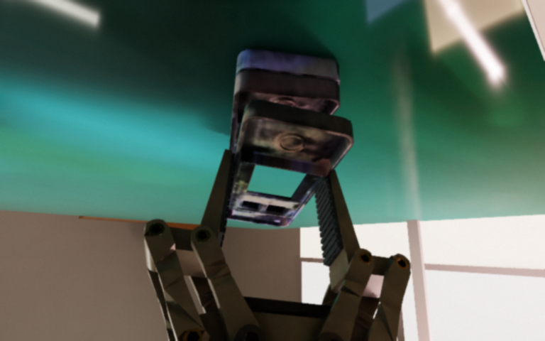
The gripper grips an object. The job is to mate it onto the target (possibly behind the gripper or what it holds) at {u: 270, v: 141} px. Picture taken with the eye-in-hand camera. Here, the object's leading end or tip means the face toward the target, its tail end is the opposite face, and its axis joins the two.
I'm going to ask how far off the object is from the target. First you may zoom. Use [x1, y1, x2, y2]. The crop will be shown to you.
[120, 20, 380, 280]
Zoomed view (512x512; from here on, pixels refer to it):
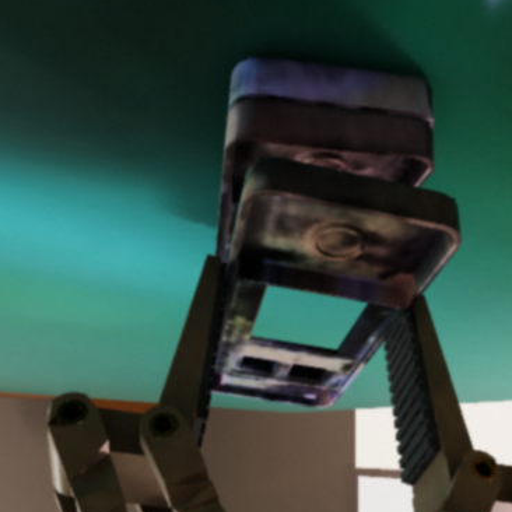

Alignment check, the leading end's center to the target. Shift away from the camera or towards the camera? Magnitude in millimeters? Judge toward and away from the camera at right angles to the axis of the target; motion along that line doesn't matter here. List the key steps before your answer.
Leading end at (302, 301), target at (296, 239)
Gap along the axis ≈ 24.1 mm
Pushed straight on, it lands at (304, 235)
Its miss has a component of 3.9 px towards the camera
Scale that way ≈ 1.01 px/mm
Offset = 3.9 / 1.01 = 3.9 mm
Answer: 3.9 mm away

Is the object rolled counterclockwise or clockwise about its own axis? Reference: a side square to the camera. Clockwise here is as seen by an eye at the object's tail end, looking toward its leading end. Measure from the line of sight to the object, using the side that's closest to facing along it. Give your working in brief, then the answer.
Across its leading end, its midline runs from (222, 287) to (379, 315)
Square to the camera, that would run from (221, 295) to (383, 307)
So it's rolled about 11° clockwise
Answer: Clockwise

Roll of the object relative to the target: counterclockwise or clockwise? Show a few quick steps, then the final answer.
Across its leading end, its midline runs from (222, 287) to (379, 315)
Matched to the target, that would run from (221, 289) to (381, 313)
So it's rolled about 2° clockwise
Answer: Clockwise

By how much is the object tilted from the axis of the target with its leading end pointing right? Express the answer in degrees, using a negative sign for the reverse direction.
+3

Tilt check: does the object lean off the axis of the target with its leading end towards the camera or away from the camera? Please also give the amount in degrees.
17° away

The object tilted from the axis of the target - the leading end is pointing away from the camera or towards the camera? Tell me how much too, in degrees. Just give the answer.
17° away
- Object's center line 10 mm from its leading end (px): (300, 327)
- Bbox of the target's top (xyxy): [212, 136, 446, 291]
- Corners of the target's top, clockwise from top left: (225, 136), (446, 160), (332, 291), (212, 283)
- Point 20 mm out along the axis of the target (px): (295, 293)
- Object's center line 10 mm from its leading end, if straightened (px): (302, 330)
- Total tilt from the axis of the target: 17°
